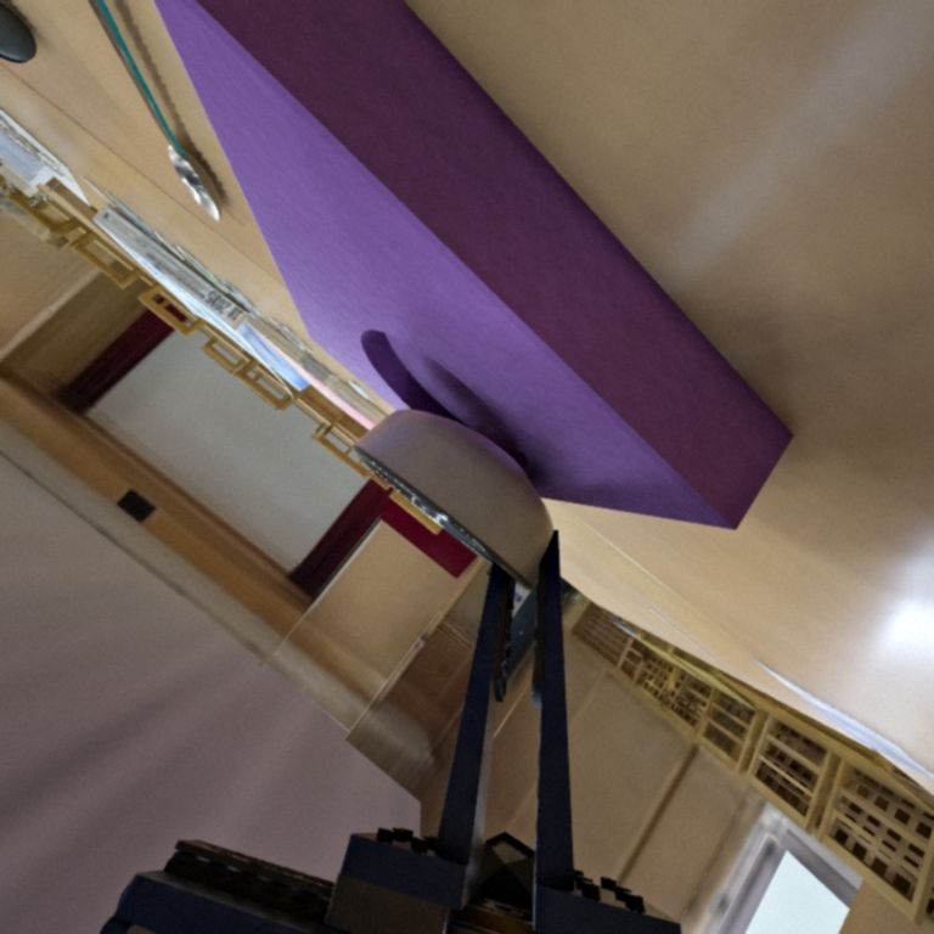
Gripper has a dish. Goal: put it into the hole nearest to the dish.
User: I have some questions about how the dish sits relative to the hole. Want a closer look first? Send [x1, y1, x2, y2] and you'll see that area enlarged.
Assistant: [280, 250, 690, 660]
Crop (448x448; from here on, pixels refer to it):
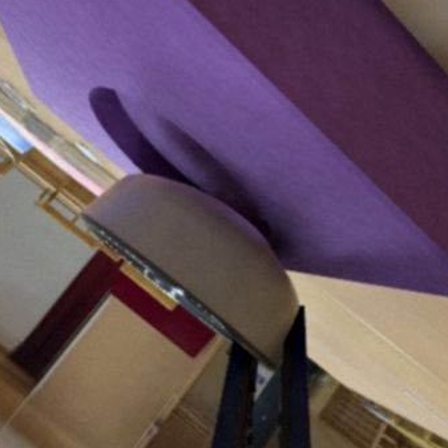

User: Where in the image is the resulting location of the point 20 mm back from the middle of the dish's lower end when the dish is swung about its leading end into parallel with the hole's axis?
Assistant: [194, 264]

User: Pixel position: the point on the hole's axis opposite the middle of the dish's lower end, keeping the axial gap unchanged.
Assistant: [176, 179]

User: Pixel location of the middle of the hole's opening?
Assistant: [178, 175]

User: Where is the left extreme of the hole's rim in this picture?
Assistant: [87, 101]

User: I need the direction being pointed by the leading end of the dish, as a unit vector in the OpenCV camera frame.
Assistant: [0.61, -0.77, 0.19]

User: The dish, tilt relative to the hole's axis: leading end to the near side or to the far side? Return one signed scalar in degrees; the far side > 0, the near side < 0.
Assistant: +1

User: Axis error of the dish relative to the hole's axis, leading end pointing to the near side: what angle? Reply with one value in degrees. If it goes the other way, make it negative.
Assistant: -1

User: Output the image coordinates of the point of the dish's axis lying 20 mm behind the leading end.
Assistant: [194, 264]

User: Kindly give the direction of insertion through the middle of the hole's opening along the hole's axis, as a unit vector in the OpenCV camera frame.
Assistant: [0.61, -0.77, 0.16]

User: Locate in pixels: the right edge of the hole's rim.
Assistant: [266, 247]

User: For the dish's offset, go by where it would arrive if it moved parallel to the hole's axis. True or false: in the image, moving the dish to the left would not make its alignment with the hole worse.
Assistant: True

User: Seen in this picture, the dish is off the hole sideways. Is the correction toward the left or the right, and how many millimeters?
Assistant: Toward the left, 26 mm

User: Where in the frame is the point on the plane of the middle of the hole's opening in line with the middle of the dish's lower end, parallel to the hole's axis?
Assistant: [228, 221]

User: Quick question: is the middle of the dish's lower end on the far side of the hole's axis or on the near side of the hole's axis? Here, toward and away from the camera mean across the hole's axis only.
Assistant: Far side

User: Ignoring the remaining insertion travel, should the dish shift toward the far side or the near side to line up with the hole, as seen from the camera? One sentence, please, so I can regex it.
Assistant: It should shift toward the near side.

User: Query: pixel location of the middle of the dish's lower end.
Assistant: [226, 224]
